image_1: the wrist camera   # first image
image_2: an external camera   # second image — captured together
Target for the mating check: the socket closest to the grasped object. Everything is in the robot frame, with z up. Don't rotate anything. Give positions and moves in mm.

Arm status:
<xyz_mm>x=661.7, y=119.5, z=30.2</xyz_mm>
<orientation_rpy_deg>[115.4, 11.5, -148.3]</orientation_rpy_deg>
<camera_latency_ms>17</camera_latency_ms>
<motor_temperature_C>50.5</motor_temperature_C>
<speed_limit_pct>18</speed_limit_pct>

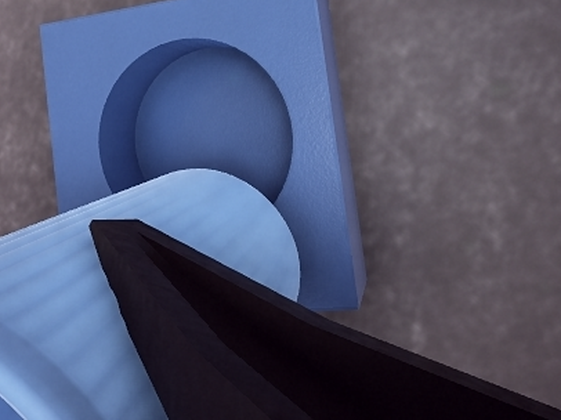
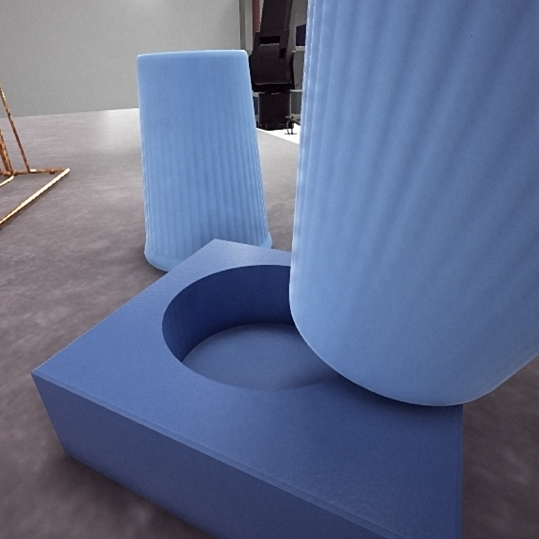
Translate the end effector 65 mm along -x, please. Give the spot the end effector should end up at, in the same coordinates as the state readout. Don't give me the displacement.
x=596.7, y=119.5, z=30.2
